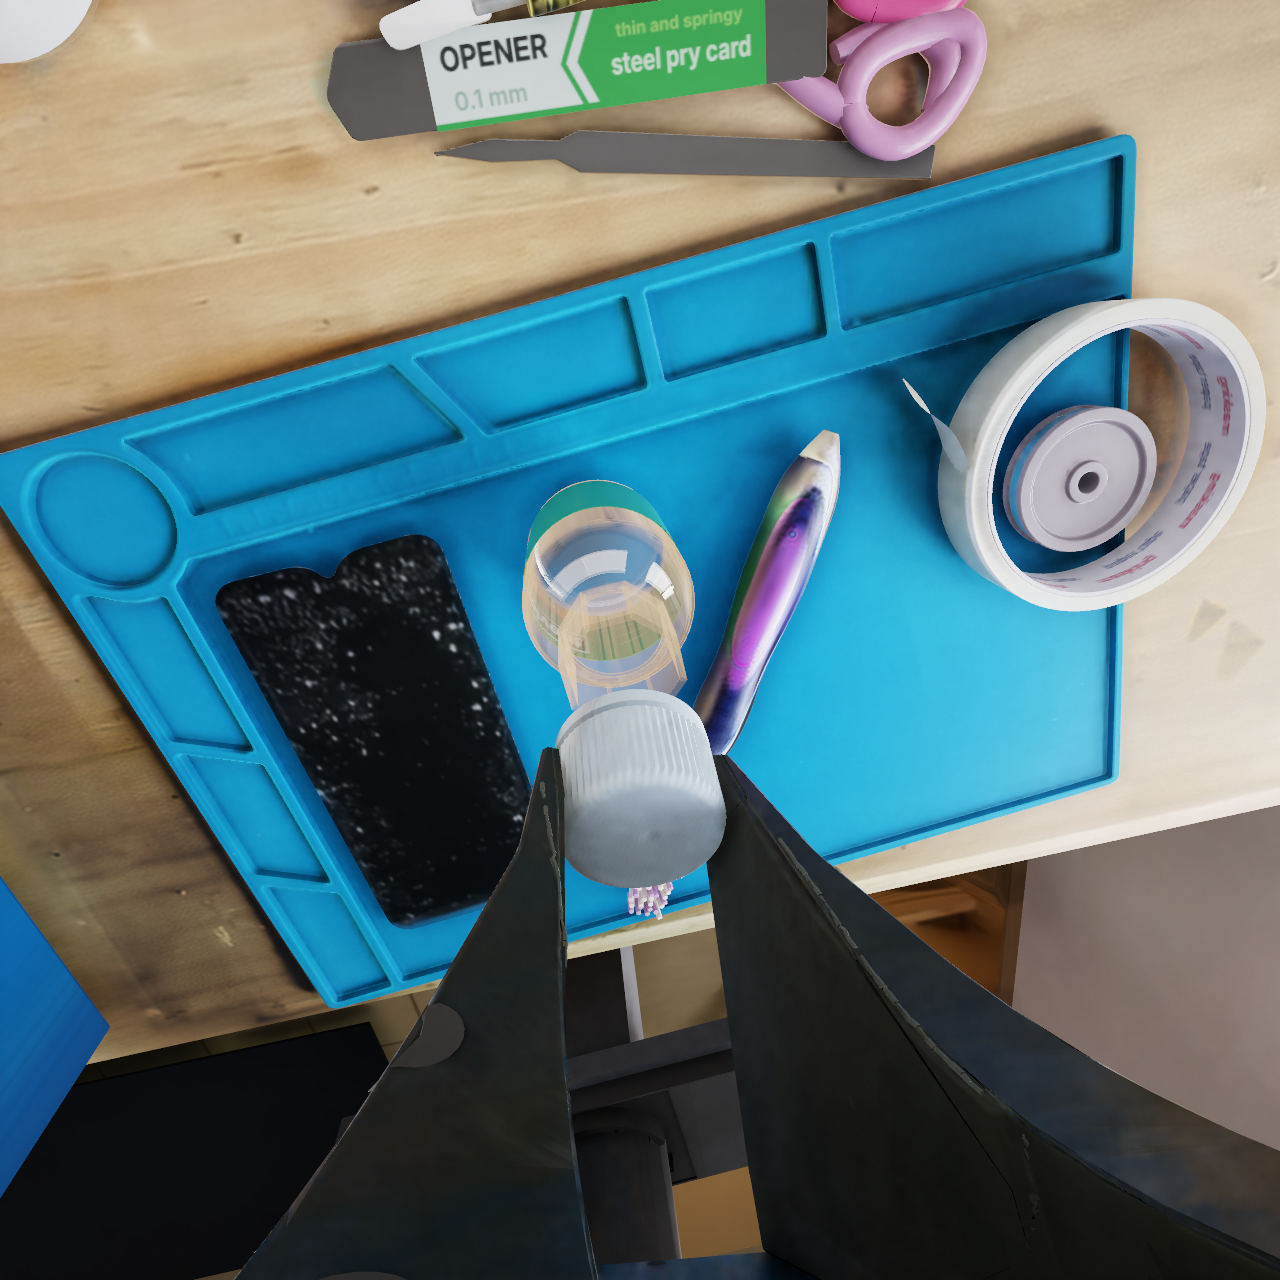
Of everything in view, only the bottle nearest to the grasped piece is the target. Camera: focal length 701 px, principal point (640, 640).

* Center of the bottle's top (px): (623, 673)
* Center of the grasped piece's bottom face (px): (631, 748)
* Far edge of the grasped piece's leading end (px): (642, 800)
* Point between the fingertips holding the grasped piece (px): (638, 745)
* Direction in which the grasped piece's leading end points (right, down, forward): [-0.11, -0.56, 0.82]
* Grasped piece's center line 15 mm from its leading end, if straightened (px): (639, 791)
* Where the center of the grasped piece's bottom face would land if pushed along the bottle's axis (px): (629, 738)
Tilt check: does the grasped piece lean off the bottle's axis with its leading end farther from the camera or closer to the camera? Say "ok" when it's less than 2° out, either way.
Closer
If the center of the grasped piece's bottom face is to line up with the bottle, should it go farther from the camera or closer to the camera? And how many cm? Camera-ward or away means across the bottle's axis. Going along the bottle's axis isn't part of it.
1.6 cm closer
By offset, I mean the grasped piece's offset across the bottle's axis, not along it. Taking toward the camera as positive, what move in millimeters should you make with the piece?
16 mm
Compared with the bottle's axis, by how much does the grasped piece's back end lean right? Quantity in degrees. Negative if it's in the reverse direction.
-2
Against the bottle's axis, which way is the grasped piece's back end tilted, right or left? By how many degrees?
2° left
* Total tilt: 11°
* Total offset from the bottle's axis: 1.6 cm
